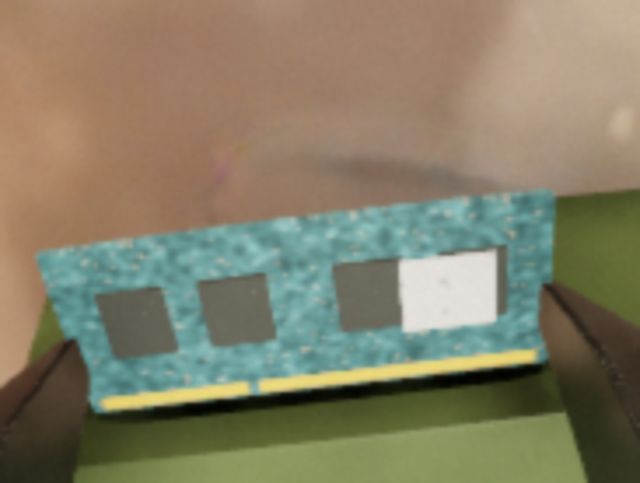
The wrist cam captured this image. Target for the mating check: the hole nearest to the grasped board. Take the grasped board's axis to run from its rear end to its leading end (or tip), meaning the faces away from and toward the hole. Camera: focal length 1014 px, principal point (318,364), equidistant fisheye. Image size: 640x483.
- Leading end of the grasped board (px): (318,385)
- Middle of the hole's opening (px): (324,392)
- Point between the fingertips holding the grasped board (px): (308,319)
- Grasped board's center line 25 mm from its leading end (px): (295,250)
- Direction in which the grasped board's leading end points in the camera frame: [0.12, 0.71, 0.69]
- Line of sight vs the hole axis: 50°
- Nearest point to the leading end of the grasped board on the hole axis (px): (323,383)
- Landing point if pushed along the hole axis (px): (319,394)
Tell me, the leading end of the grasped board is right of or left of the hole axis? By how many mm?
Left, 0.8 mm
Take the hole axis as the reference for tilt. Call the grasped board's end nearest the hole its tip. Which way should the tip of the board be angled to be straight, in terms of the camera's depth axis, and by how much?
Toward the camera, 5°
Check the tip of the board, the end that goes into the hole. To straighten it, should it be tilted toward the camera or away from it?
Toward the camera
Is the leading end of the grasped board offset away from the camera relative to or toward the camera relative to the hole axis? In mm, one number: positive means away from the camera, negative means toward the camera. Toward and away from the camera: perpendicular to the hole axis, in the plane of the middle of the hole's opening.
-0.3
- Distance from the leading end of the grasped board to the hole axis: 0.9 mm
